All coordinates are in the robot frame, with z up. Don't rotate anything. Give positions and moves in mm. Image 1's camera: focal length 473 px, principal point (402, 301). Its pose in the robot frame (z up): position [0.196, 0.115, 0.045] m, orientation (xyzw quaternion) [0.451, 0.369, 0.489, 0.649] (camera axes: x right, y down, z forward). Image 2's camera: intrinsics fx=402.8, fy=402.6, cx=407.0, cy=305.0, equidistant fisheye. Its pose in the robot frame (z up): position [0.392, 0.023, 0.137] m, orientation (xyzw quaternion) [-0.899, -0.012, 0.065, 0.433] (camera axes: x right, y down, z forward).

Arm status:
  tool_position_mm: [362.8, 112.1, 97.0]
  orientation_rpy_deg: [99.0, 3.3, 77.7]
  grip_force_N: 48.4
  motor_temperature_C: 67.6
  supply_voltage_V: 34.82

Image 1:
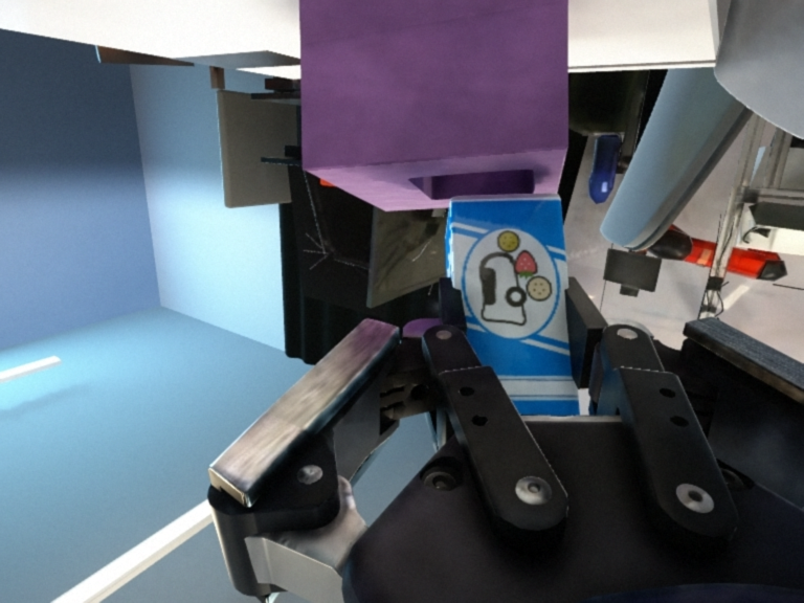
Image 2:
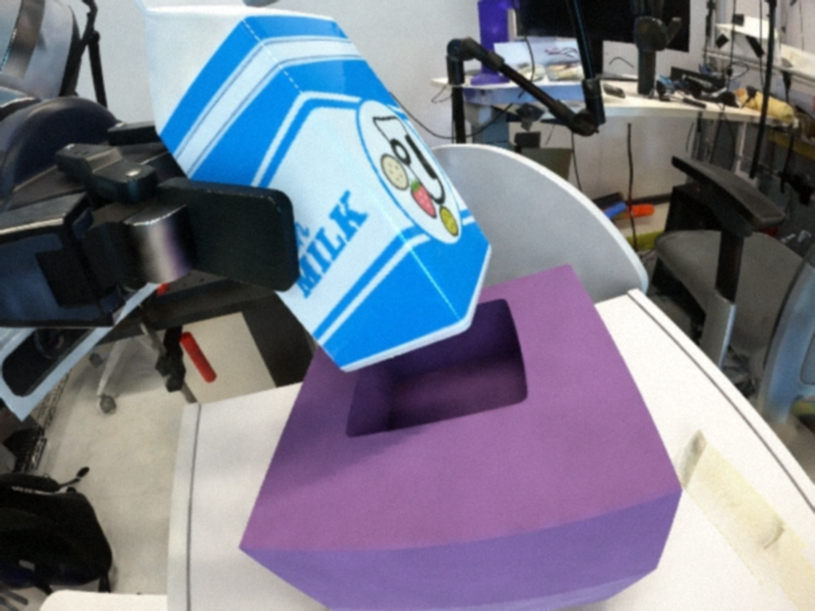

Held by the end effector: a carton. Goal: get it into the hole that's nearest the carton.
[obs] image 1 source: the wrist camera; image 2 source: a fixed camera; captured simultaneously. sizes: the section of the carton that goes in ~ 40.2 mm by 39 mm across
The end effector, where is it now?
[362.8, 112.1, 97.0]
